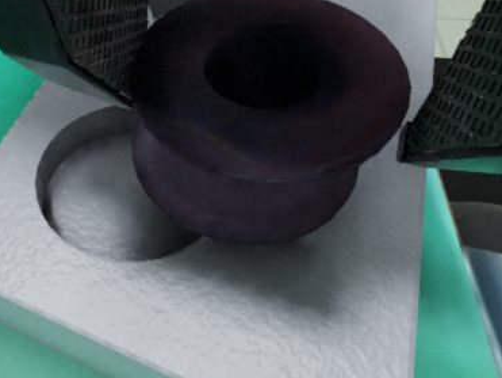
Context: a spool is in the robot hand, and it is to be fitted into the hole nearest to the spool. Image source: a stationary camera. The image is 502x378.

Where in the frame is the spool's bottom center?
(237, 147)
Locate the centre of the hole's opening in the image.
(128, 173)
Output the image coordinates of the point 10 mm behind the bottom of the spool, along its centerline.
(253, 103)
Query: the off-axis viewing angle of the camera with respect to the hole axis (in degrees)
36.1
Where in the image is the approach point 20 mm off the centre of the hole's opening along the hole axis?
(129, 96)
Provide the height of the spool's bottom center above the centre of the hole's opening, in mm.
12.4
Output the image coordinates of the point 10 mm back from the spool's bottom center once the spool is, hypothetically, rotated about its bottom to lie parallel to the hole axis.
(253, 101)
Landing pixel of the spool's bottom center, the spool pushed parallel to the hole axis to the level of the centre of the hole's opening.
(223, 191)
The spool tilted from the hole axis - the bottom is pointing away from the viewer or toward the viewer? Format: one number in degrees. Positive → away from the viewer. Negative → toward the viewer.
1.3
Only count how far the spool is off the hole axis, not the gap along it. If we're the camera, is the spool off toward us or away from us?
toward us
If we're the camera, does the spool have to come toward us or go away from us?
away from us
